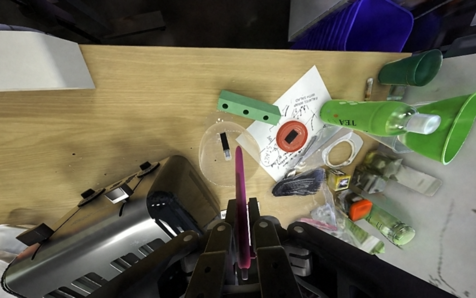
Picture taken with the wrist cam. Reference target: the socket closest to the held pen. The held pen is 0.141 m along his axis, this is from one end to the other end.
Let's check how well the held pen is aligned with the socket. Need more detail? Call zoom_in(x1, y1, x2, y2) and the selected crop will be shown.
zoom_in(200, 90, 300, 190)
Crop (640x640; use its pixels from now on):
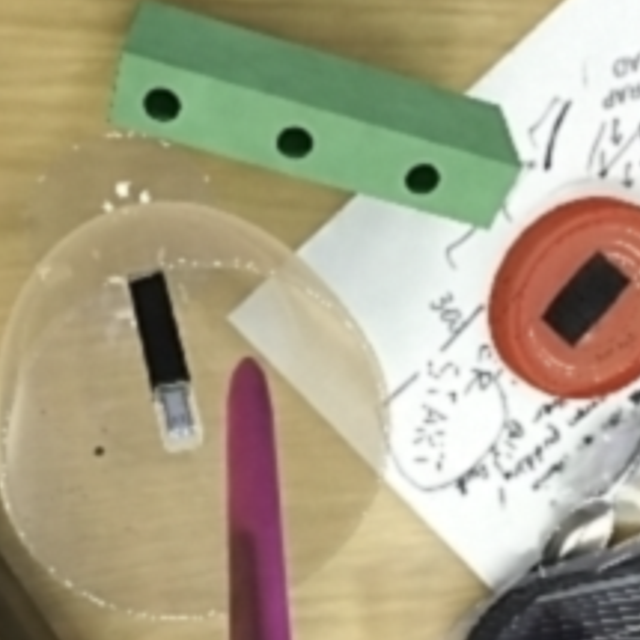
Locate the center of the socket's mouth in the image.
(294,143)
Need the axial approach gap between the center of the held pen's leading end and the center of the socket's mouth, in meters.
0.1120 m
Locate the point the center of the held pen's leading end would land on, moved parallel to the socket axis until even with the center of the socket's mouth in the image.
(268,135)
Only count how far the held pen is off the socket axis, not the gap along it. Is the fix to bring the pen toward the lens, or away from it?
Away from the lens, 2.1 mm.
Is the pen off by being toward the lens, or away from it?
Toward the lens, 2.1 mm.
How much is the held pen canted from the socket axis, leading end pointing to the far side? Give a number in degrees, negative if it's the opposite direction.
1.0
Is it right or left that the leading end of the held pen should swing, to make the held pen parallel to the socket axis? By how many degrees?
right, 4.9 deg
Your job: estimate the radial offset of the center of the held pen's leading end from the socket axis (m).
0.0089 m
